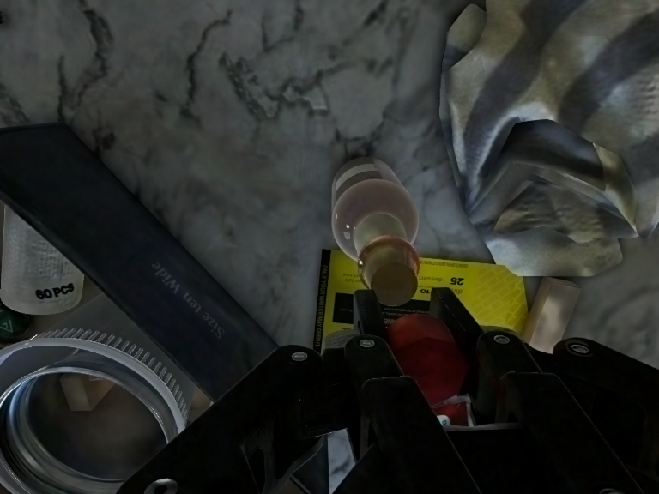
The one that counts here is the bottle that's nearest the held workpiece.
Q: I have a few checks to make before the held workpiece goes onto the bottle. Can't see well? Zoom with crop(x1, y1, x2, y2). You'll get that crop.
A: crop(300, 210, 490, 400)
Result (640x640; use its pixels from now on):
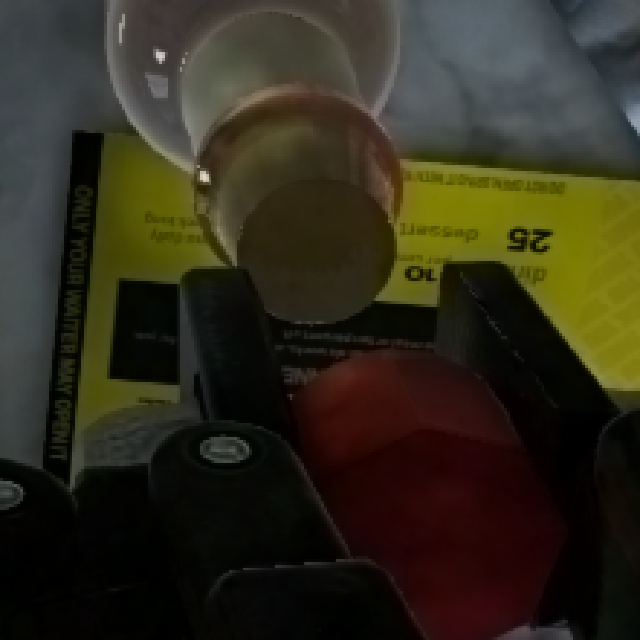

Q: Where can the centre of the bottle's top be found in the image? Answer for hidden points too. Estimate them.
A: [316, 253]

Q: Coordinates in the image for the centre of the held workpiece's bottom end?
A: [389, 461]

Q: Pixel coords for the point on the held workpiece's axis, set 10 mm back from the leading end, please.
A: [415, 521]

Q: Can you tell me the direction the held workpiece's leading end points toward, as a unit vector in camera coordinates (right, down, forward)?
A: [-0.05, -0.32, 0.95]

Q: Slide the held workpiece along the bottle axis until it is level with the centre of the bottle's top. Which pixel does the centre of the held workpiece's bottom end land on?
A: [339, 303]

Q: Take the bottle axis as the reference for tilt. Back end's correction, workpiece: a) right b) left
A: b

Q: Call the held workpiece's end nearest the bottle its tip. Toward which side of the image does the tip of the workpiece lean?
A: Left

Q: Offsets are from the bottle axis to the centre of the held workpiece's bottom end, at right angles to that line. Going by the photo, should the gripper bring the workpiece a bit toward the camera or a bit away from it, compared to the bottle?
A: A bit toward the camera, 7 mm.

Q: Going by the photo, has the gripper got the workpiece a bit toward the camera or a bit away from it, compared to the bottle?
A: A bit away from the camera, 7 mm.

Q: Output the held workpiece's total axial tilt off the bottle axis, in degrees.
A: 4
